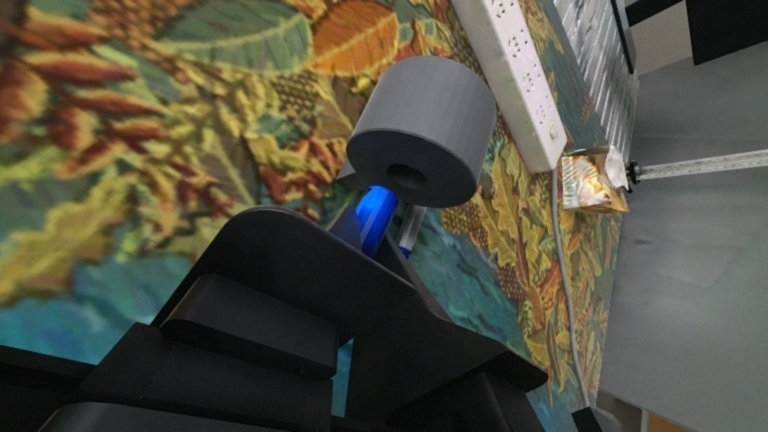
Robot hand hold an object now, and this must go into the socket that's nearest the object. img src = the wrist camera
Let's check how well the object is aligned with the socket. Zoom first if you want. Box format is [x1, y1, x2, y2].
[330, 120, 470, 260]
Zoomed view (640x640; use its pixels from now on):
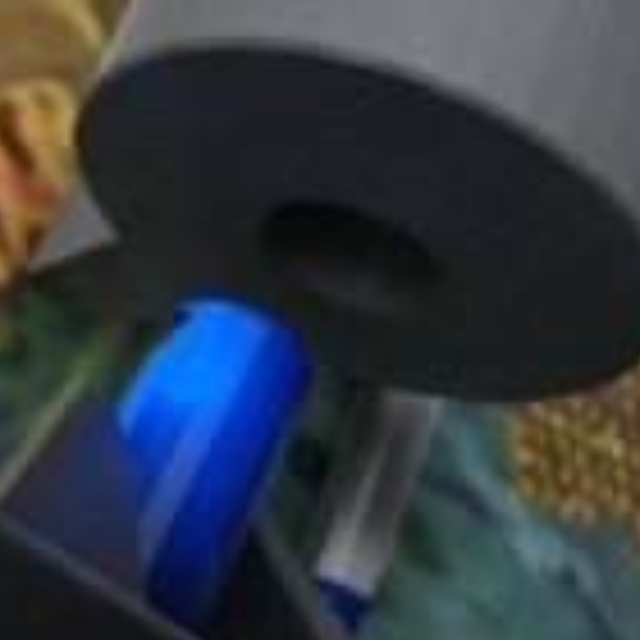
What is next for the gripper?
Swing the object's back end 4° right and 8° away from the camera, pivoting on its leading end. Shift the object 7.3 mm right and 3.2 mm toward the camera. Then guide it straight in.
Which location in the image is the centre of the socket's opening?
(351, 262)
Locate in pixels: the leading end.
(244, 350)
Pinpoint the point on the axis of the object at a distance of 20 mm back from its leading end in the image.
(165, 505)
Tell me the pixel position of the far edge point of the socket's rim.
(332, 301)
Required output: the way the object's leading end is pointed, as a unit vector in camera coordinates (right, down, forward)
[0.40, -0.82, 0.41]
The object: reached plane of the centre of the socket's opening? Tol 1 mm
No
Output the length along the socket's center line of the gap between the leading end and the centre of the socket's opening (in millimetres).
13.0 mm
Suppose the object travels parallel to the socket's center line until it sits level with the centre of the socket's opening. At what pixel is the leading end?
(285, 249)
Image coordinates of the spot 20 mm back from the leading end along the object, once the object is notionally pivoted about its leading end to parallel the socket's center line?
(174, 517)
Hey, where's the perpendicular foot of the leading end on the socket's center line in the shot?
(311, 365)
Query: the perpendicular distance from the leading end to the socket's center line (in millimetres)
8.0 mm
